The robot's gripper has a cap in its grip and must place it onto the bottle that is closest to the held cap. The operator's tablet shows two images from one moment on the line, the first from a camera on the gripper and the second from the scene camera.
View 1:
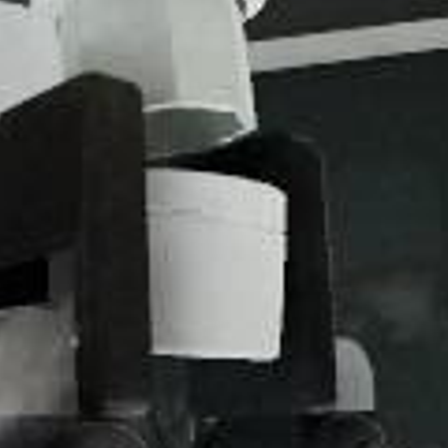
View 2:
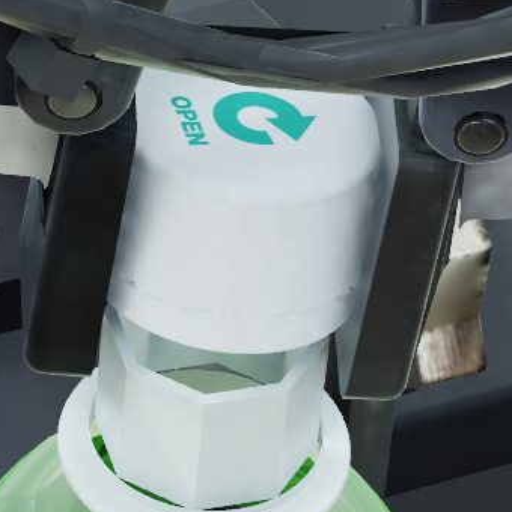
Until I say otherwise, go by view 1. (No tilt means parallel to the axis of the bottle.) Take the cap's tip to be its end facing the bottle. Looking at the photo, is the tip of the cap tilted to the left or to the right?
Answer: To the right.
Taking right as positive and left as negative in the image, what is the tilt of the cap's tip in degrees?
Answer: 8°
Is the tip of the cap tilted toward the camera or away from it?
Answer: toward
